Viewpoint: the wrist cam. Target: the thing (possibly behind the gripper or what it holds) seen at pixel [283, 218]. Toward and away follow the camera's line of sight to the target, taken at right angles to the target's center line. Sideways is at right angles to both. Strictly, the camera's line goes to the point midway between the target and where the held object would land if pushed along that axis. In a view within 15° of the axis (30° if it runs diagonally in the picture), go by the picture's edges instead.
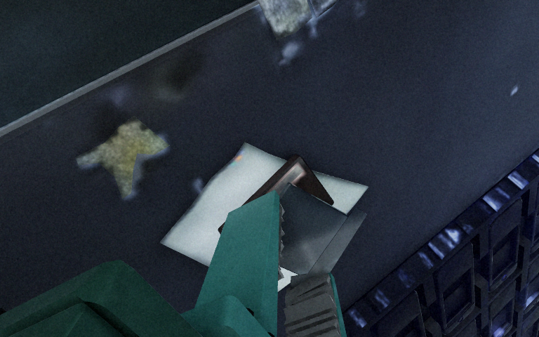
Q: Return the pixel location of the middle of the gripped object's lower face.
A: (296, 230)

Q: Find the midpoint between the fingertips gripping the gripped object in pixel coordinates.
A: (283, 248)

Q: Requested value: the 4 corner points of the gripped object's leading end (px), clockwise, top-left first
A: (287, 180), (347, 214), (303, 274), (243, 248)

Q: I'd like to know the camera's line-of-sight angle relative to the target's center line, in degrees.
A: 42

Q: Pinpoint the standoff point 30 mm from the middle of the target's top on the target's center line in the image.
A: (317, 251)

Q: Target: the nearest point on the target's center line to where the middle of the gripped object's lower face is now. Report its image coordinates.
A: (296, 231)

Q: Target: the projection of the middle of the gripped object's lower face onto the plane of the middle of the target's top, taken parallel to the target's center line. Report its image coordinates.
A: (282, 217)

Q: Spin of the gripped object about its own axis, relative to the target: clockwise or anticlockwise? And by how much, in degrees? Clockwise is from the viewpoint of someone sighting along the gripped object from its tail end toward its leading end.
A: 19° anticlockwise

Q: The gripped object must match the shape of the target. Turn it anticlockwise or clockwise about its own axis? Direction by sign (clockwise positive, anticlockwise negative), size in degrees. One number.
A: 19

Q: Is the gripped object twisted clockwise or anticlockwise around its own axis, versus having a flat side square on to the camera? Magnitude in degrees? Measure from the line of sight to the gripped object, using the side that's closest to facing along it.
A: 30° anticlockwise

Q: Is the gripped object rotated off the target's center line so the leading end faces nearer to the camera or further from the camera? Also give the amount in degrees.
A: 13° further

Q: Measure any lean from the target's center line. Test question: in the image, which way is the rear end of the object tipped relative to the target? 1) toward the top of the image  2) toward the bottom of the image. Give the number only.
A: 2

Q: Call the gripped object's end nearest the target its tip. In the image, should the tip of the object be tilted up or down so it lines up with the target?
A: down
